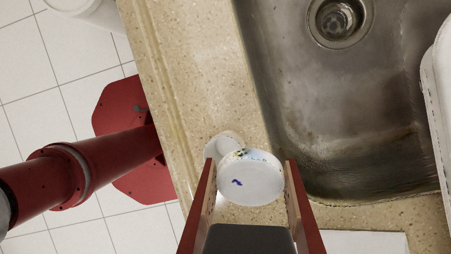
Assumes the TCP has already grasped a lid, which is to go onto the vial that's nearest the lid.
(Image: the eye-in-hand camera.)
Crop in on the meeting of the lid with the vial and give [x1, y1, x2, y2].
[160, 74, 340, 254]
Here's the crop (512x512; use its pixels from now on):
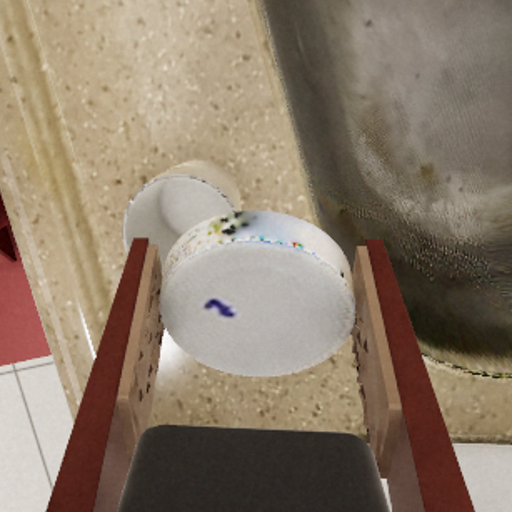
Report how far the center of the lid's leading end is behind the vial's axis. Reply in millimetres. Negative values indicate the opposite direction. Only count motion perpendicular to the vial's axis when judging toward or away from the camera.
-10
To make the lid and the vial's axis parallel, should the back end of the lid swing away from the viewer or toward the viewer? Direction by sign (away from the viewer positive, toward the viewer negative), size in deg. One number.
-24
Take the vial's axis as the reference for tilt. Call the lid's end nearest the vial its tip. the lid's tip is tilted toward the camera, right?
yes
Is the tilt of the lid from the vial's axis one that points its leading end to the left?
yes
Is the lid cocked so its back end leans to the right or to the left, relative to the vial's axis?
right
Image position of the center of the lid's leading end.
(255, 282)
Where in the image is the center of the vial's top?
(180, 233)
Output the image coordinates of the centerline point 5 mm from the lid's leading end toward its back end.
(255, 298)
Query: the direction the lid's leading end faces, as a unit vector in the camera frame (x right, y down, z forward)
[0.09, -0.54, 0.84]
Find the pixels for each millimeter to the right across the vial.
3.1
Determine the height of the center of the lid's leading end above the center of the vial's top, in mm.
53 mm
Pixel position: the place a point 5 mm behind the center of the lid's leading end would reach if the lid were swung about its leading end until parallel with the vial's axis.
(255, 290)
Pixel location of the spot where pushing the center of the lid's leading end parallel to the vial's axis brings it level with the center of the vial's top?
(259, 225)
